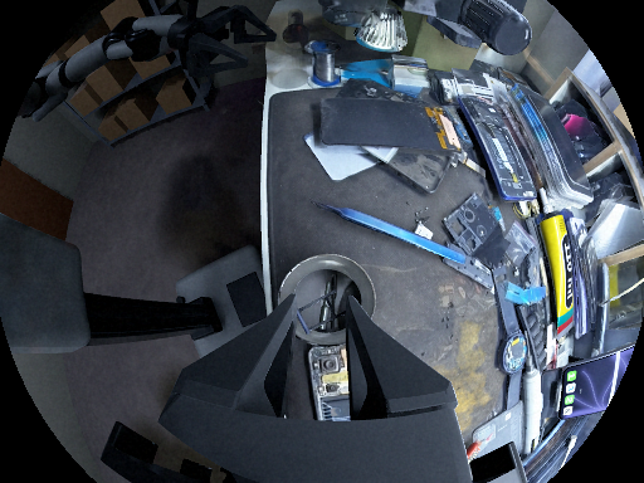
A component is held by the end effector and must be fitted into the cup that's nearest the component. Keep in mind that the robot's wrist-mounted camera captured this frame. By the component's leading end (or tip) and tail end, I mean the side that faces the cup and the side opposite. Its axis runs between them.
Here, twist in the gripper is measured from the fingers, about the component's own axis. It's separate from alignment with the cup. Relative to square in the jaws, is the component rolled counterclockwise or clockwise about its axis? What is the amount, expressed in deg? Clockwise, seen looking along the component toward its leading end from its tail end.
30° counterclockwise

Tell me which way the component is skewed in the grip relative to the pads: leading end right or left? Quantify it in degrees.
Hard to tell from this view: somewhere between 25° left and 37° right. I'd look again from closer, or from another side.

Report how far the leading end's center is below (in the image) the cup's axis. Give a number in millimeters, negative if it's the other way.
+6

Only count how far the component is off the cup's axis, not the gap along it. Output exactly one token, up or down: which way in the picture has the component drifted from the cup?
down

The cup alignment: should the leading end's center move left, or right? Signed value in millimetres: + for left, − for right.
-3

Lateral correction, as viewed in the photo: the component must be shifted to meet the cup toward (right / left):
Right

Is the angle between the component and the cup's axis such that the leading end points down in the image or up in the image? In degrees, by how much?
Hard to tell from this view: probably between 10° up and 56° down. I'd look again from closer, or from another side.

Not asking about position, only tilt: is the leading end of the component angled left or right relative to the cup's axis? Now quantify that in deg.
Hard to tell from this view: probably between 43° left and 22° right. A closer look or another angle would help.
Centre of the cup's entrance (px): (326, 300)
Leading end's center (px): (321, 311)
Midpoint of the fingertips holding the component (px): (321, 303)
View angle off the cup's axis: 1°
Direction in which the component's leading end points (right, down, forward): [0.01, 0.47, 0.88]

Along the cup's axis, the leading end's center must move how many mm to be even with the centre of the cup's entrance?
Hard to tell when looking along the axis: roughly 3 to 17 mm. A side view would settle it.
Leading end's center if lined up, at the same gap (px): (326, 300)
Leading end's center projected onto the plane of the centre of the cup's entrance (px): (321, 311)
